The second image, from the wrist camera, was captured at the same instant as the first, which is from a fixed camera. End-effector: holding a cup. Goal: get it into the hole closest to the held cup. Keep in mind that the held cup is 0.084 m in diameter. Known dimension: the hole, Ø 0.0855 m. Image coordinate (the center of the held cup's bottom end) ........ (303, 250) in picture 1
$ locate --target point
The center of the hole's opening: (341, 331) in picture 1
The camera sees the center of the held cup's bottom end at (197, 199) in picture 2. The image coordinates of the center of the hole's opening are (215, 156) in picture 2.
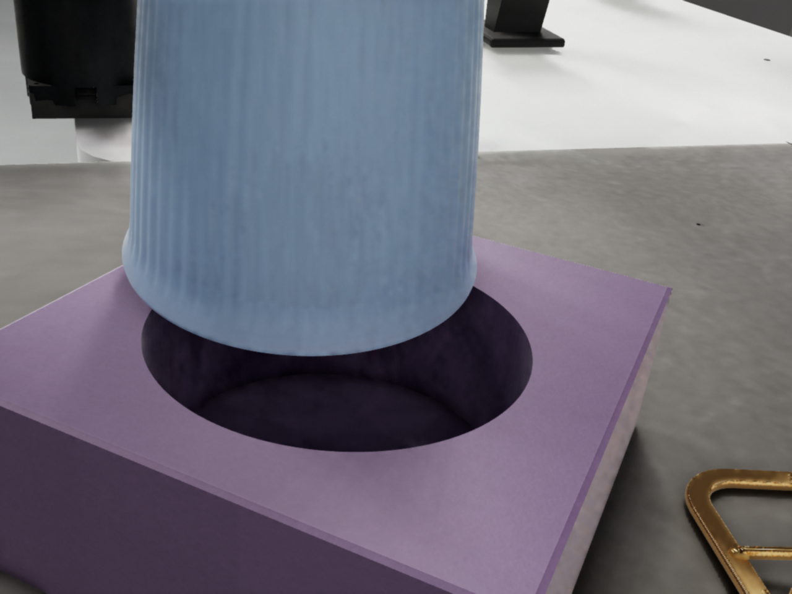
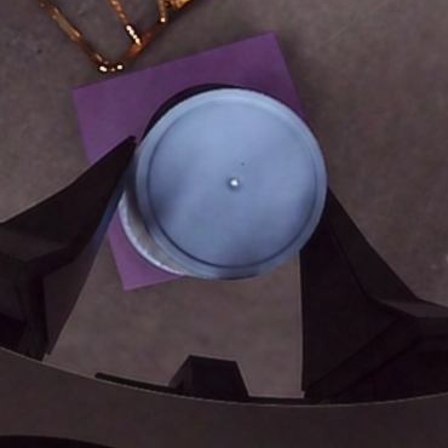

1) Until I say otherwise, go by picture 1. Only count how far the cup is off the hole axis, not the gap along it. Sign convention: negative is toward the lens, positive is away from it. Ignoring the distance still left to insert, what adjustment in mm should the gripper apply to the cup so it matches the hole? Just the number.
-24.1
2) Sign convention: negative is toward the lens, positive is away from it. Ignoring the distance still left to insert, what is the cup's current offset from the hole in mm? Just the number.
24.1
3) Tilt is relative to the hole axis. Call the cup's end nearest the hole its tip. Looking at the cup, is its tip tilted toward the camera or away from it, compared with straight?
away
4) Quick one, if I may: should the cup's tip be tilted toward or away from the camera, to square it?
Toward
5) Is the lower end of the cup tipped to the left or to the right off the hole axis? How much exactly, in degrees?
0 degrees
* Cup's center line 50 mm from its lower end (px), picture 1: (312, 47)
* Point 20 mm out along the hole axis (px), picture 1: (346, 250)
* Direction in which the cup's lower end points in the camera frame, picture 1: [-0.10, 0.83, 0.56]
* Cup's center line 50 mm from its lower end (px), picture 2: (208, 194)
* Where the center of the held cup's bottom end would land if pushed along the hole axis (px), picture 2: (197, 198)
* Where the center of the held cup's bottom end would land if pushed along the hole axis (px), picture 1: (302, 280)
